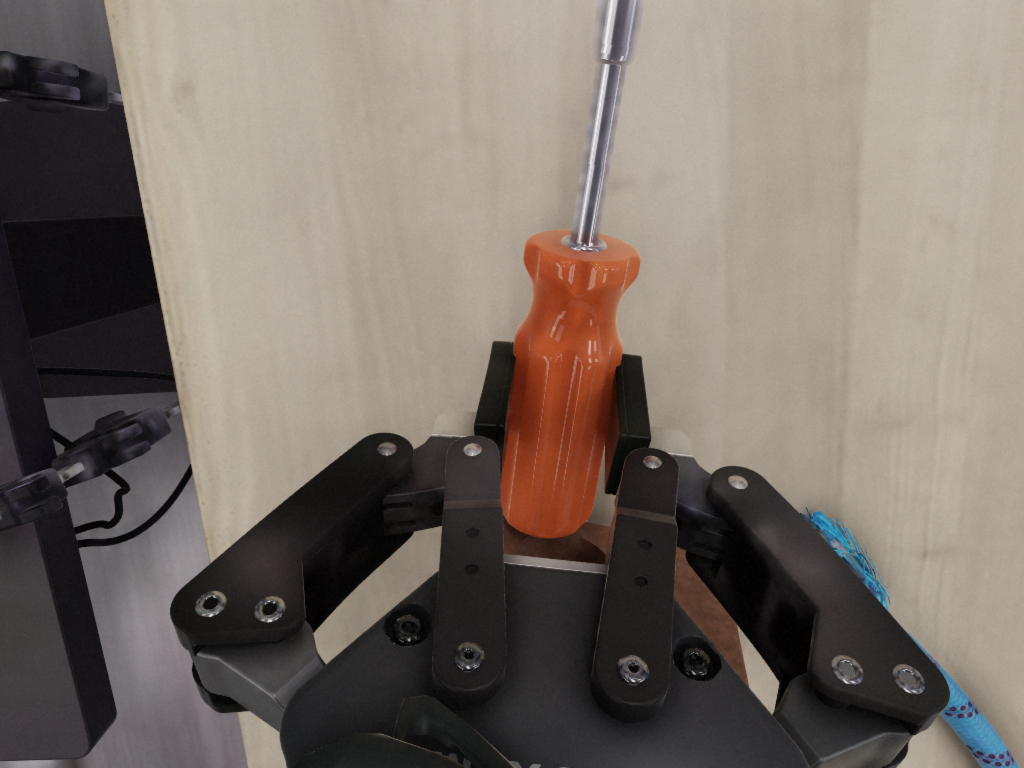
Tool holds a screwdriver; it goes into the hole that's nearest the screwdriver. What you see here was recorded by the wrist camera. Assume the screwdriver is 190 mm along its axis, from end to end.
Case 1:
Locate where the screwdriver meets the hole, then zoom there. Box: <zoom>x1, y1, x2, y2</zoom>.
<zoom>320, 180, 870, 730</zoom>
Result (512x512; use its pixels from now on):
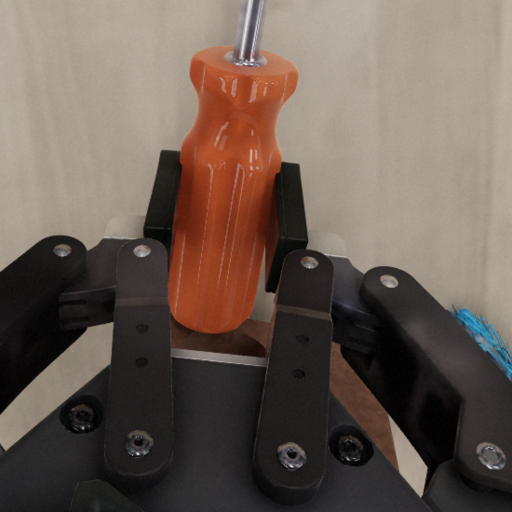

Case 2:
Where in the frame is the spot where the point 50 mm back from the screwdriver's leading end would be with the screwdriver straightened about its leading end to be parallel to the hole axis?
(244, 191)

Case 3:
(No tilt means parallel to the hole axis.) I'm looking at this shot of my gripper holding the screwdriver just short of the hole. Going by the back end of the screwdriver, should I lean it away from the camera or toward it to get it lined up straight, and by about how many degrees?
Toward the camera, 6°

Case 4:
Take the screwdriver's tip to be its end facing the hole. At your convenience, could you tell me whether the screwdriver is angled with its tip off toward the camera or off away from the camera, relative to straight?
Toward

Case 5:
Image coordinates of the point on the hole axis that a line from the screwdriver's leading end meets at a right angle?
(230, 362)

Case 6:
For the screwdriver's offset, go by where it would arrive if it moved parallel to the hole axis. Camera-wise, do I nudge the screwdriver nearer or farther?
nearer

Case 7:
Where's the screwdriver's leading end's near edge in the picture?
(197, 335)

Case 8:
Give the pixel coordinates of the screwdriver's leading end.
(206, 312)

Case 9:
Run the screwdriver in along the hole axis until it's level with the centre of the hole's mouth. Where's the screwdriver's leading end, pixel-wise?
(204, 320)

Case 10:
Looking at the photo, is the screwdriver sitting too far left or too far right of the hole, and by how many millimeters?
Too far left, 11.9 mm

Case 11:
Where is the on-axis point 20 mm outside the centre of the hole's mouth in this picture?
(242, 326)

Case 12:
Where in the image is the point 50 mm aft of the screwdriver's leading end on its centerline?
(227, 176)

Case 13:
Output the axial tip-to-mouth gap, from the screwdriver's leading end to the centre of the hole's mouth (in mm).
3.9 mm

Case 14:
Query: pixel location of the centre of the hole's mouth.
(227, 370)

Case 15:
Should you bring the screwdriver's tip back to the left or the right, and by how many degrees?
The left, 7°

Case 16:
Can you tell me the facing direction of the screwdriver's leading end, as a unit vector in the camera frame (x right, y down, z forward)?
[-0.10, 0.88, 0.46]
